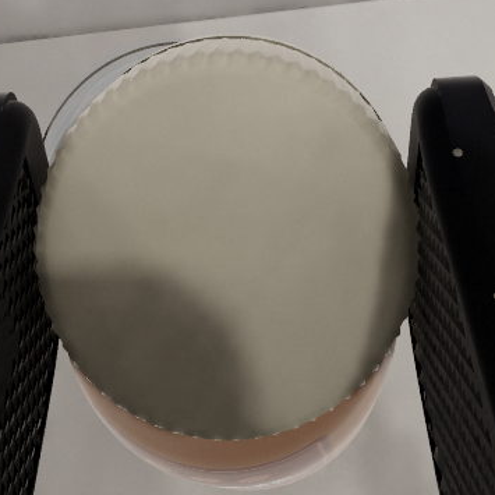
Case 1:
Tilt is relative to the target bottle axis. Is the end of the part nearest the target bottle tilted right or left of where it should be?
left
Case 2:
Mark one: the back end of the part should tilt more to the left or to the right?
left
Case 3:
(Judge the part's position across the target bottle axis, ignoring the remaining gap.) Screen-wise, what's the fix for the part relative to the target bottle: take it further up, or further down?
Take it further up on the screen.
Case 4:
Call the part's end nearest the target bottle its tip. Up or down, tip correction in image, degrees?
Down 25°
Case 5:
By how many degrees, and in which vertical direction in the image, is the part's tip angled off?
25° up
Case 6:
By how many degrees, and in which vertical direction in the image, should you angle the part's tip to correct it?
25° down
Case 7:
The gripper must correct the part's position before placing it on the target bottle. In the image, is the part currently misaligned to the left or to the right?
To the right
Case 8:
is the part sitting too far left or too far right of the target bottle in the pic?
too far right
